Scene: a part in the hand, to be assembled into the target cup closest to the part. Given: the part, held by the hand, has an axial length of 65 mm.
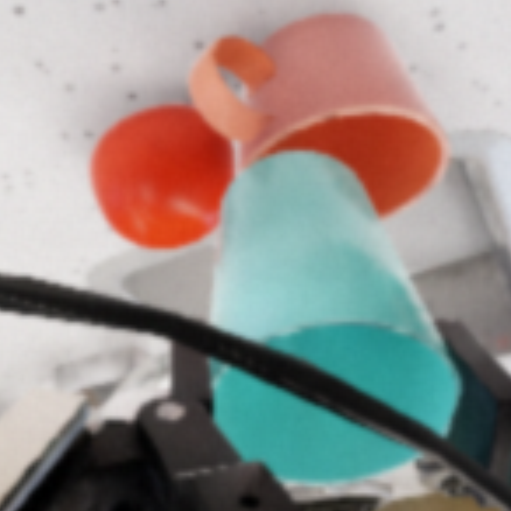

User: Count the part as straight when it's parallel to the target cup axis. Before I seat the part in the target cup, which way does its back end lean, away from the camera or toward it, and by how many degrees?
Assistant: Toward the camera, by 20.9 degrees.
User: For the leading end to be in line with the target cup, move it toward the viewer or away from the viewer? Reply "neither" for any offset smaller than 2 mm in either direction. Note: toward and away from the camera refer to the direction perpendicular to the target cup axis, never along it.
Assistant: away
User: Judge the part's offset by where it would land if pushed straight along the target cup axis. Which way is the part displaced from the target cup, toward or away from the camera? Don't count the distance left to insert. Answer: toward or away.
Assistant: toward
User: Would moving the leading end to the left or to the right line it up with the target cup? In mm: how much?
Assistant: 14.4 mm right
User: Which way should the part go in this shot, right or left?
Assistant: It should go right.
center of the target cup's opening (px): (342, 179)
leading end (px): (292, 210)
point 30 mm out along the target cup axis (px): (363, 273)
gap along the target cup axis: 15.7 mm
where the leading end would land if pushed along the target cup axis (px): (283, 161)
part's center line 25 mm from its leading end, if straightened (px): (308, 297)
